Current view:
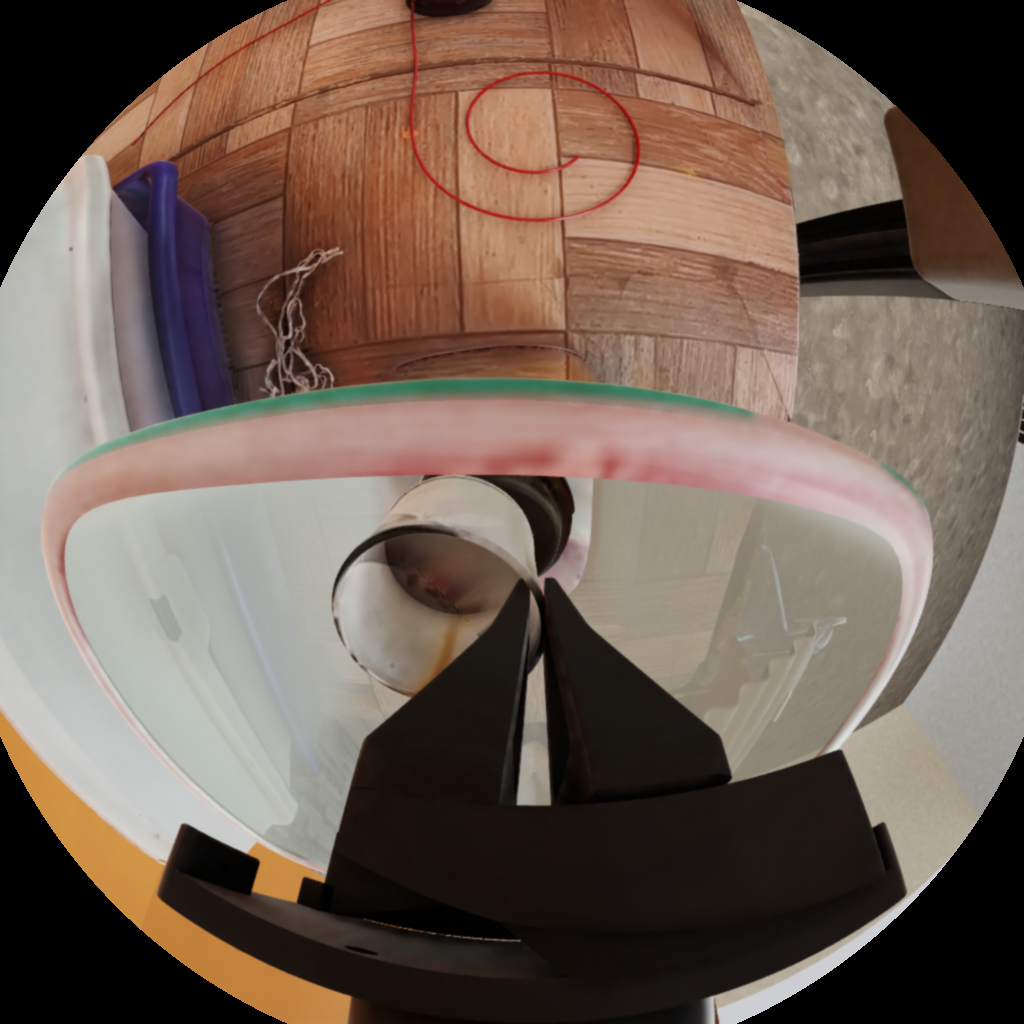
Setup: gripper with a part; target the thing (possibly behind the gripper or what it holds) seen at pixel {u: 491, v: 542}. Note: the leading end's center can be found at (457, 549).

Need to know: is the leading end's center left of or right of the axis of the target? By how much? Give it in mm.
15 mm left
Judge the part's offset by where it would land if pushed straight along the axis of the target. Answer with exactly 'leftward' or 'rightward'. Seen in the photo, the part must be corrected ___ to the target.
rightward
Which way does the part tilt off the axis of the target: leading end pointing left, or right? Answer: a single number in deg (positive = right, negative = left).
1
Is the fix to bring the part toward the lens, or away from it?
Away from the lens, 6 mm.
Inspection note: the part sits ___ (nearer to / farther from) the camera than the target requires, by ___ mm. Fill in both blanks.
Nearer to, 6 mm
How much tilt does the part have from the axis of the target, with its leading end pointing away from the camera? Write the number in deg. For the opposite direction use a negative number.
5
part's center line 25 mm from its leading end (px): (449, 579)
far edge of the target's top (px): (485, 584)
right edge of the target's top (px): (541, 548)
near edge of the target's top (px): (498, 495)
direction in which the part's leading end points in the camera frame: [-0.02, -0.33, 0.94]
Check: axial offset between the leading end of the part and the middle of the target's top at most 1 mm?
no
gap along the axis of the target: 21 mm
